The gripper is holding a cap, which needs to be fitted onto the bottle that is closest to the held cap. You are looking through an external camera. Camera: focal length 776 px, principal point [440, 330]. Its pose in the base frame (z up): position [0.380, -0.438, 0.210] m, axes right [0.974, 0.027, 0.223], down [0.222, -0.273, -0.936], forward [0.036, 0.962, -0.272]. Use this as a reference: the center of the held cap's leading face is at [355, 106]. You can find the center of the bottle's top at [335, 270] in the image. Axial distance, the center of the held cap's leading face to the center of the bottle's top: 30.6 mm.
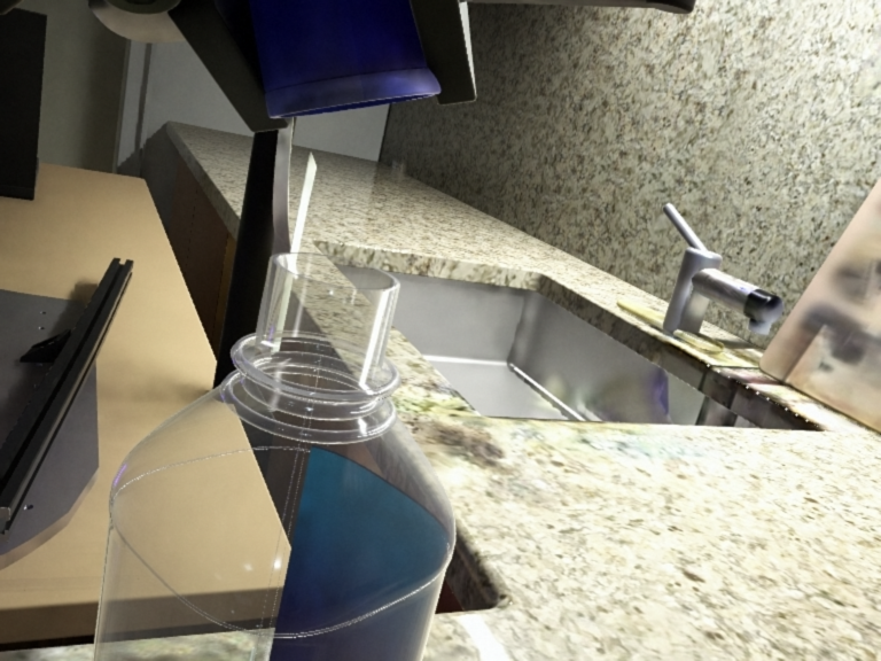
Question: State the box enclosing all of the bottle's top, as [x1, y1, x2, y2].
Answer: [269, 252, 400, 291]
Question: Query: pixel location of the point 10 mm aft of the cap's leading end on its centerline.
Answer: [346, 46]
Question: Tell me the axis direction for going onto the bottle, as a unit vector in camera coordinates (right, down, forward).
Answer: [-0.22, 0.94, 0.27]
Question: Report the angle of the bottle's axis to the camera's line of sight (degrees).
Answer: 77°
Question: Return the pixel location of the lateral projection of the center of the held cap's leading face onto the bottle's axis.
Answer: [367, 108]
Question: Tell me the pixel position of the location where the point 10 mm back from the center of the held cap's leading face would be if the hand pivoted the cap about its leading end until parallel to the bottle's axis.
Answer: [367, 47]
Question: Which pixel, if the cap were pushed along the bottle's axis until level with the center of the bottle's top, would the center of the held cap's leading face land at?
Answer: [324, 271]
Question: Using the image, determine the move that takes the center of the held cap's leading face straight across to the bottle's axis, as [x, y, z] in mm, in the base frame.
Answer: [1.8, 2.3, 0.0]
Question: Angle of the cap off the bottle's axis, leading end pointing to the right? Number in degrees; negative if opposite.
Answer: 21
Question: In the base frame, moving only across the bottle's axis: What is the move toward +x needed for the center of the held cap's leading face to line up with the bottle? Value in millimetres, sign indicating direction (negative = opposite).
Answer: 2
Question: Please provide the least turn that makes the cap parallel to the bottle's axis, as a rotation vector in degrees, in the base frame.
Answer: [1, 21, 0]
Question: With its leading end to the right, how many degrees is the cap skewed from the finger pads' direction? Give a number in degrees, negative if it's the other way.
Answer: 1
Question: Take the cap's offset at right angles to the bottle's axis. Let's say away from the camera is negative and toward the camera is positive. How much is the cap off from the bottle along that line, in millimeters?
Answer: +2 mm
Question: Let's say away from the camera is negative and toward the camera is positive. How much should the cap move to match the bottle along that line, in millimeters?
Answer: -2 mm
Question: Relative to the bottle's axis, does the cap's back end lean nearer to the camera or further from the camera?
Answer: further
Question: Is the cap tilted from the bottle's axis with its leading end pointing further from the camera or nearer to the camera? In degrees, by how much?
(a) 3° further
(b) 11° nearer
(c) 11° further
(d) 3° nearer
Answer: d
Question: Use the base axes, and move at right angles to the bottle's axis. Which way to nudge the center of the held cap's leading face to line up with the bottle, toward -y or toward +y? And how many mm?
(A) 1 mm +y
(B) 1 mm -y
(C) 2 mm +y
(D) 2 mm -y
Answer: C
